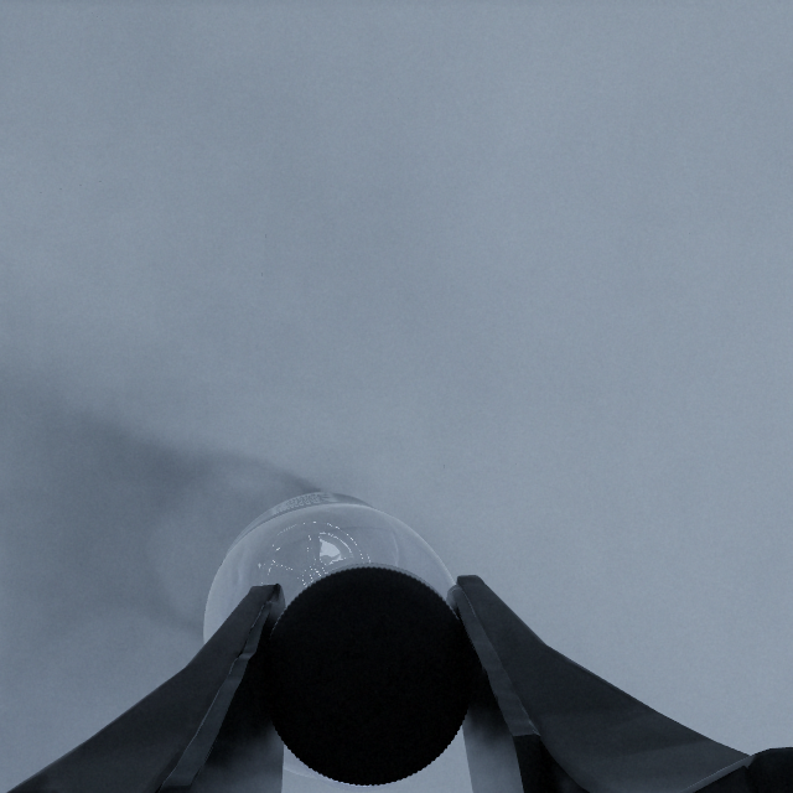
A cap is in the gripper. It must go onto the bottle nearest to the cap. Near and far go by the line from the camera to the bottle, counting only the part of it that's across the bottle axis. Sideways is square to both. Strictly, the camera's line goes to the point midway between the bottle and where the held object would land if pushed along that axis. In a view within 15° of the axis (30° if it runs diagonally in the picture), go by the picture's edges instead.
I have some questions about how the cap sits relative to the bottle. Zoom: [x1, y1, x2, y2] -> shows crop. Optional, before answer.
[120, 383, 530, 793]
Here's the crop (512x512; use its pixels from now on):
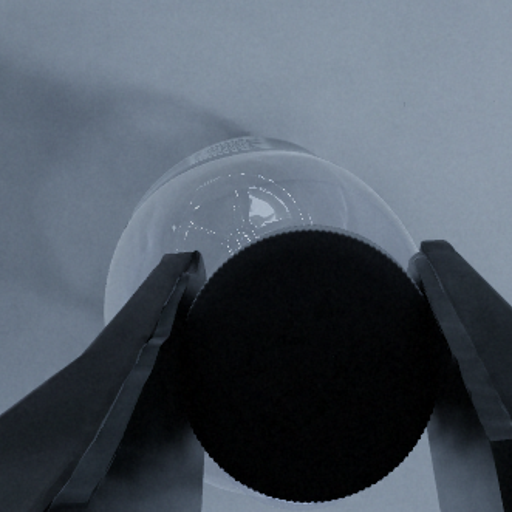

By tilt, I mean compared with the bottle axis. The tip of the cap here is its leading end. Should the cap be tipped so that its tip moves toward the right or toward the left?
Its tip should move toward the left.

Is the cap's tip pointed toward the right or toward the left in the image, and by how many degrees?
Toward the right, 5°

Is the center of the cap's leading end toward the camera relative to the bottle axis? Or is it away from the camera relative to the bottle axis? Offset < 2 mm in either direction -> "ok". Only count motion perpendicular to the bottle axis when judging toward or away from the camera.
toward

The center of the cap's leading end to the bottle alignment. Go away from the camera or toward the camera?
away

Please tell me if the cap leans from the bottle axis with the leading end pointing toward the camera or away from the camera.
away

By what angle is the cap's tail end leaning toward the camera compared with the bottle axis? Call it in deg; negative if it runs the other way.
9
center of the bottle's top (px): (307,409)
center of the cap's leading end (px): (311,348)
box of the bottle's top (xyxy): [211, 312, 400, 507]
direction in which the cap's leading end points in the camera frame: [-0.02, 0.17, 0.99]

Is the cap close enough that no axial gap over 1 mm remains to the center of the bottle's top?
no
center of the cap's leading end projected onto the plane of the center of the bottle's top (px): (304,335)
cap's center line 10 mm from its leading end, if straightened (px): (321,369)
